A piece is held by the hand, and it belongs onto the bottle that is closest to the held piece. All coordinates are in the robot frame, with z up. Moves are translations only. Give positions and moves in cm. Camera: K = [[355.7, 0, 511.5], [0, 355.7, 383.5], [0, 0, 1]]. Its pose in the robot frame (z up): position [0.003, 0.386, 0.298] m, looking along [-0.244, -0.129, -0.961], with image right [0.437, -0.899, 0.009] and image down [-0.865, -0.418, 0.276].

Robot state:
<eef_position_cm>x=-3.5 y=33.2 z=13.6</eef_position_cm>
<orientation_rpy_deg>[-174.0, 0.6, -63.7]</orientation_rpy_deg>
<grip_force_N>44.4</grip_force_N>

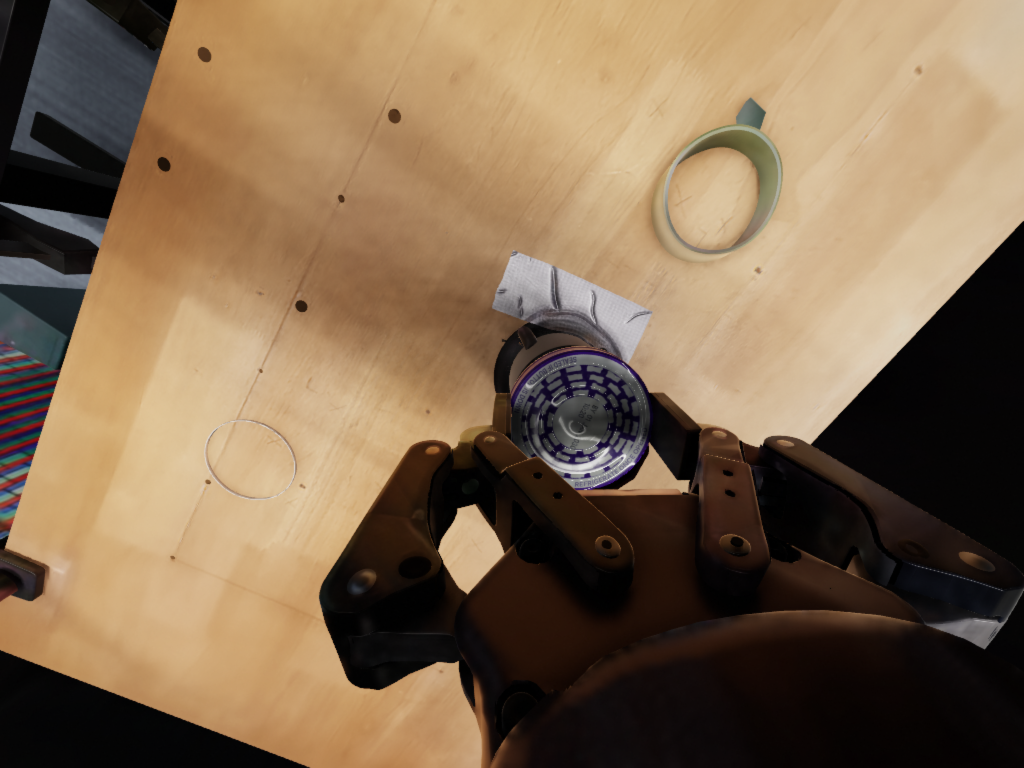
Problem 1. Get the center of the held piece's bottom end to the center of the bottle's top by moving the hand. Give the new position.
x=-4.8 y=31.5 z=12.8
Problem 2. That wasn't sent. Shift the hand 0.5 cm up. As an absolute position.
x=-3.5 y=33.2 z=14.1
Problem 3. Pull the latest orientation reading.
[-174.0, 0.6, -63.7]
